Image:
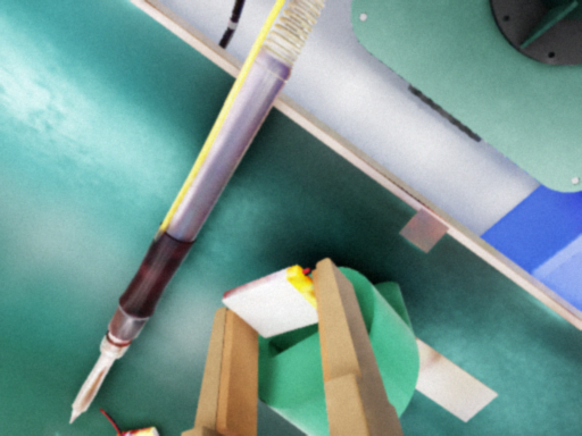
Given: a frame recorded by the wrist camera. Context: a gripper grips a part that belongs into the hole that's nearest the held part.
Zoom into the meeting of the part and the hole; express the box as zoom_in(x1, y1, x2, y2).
zoom_in(230, 250, 410, 430)
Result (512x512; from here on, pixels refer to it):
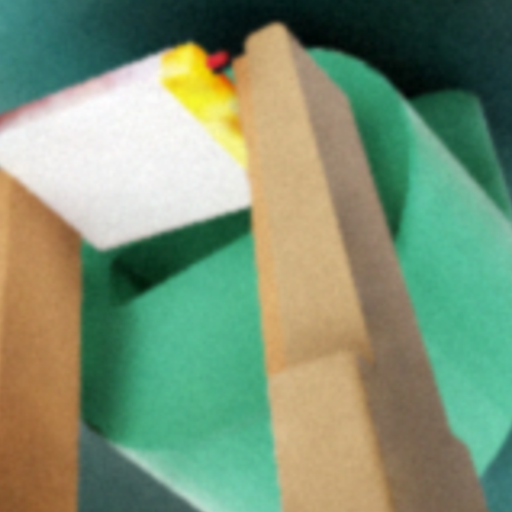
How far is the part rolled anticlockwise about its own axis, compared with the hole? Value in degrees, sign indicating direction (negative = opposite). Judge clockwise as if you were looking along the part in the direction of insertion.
-14
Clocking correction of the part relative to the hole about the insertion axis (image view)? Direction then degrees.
CCW 14 deg
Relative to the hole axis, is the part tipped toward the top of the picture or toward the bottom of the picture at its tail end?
up
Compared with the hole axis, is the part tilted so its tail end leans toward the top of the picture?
yes
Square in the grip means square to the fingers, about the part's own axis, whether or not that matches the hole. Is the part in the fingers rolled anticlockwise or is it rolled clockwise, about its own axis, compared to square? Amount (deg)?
7° clockwise
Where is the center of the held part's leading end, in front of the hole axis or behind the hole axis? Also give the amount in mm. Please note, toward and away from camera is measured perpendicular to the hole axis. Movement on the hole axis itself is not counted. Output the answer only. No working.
0 mm
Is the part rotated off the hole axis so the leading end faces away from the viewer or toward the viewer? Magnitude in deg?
1° away
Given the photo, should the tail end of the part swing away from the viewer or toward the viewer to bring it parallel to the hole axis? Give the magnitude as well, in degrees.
1° away
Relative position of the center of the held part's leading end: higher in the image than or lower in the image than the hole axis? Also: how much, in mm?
0 mm
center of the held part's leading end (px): [201, 212]
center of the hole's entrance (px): [217, 223]
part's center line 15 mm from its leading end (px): [122, 126]
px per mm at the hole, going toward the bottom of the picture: 9.3
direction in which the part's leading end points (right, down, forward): [0.55, 0.71, 0.44]
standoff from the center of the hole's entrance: 2 mm
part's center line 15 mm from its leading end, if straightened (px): [115, 131]
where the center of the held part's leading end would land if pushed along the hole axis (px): [215, 224]
